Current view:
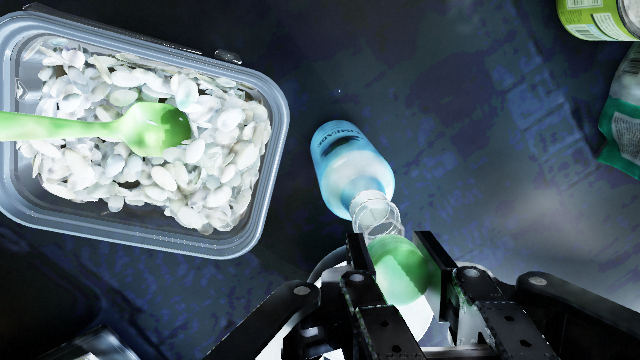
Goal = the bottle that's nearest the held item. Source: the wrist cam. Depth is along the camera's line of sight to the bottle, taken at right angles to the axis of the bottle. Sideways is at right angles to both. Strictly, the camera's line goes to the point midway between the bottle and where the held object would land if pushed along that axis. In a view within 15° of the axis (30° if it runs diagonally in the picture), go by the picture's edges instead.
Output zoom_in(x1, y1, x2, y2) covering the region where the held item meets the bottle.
zoom_in(310, 190, 440, 320)
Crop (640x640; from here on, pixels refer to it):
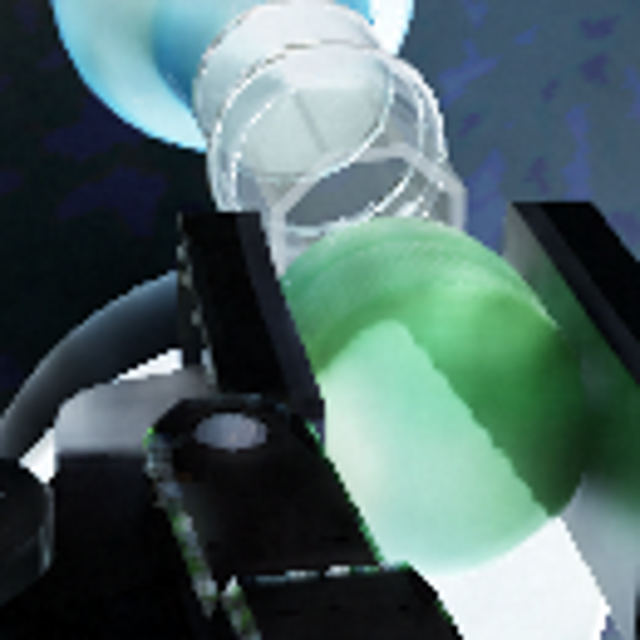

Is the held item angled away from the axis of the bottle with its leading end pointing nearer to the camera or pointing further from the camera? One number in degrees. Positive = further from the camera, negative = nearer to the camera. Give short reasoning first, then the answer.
If it were straight, the held item would be seen about 37° from end-on
It's seen about 24° from end-on
Its back end leans 37 - 24 = 13° nearer to the camera, so its leading end points further from the camera
So: 13
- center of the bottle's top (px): (368,235)
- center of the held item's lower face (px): (392,351)
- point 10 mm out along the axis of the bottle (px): (396,289)
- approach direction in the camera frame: [-0.10, -0.36, 0.93]
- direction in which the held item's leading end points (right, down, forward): [-0.02, -0.15, 0.99]
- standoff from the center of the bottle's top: 18.0 mm
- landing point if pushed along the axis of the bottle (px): (343,249)
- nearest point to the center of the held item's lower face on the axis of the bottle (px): (420,336)
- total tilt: 13°
